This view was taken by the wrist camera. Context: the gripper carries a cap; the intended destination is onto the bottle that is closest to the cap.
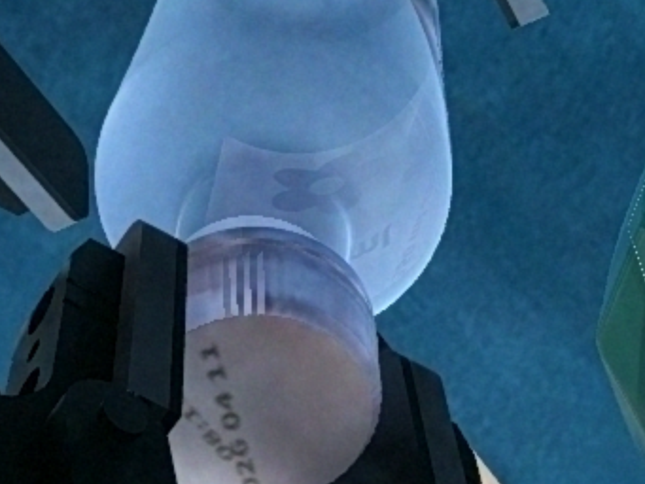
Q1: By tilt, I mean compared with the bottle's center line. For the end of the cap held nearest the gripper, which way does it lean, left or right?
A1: right

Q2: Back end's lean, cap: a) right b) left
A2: a

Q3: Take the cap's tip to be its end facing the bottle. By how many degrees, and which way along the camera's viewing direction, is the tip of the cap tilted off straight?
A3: 2° toward the camera

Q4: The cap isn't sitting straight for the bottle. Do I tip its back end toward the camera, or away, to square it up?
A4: Toward

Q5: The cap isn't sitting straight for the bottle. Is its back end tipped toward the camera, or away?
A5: Away

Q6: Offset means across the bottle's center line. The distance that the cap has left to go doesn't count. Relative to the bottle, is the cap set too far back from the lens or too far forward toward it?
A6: Too far back from the lens, 2 mm.

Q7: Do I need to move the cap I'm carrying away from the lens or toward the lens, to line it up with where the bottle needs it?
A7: I need to move it toward the lens.

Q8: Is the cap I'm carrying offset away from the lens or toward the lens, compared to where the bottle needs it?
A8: It's offset away from the lens.
